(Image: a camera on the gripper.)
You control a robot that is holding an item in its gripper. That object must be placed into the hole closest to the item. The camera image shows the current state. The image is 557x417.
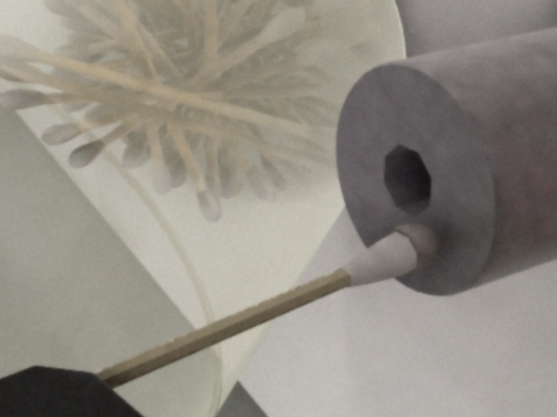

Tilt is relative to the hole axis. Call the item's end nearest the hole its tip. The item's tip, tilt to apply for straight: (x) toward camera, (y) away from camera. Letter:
x
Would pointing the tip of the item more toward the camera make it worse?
No
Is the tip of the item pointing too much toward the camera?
No
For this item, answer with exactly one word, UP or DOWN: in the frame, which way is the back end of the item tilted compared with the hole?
DOWN
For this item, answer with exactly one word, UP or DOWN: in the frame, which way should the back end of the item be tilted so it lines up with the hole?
UP
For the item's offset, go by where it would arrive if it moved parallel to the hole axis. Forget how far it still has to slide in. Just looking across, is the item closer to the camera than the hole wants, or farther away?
closer
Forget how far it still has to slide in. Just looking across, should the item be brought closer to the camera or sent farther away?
farther away
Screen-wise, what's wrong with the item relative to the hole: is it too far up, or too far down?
It's too far down on the screen.
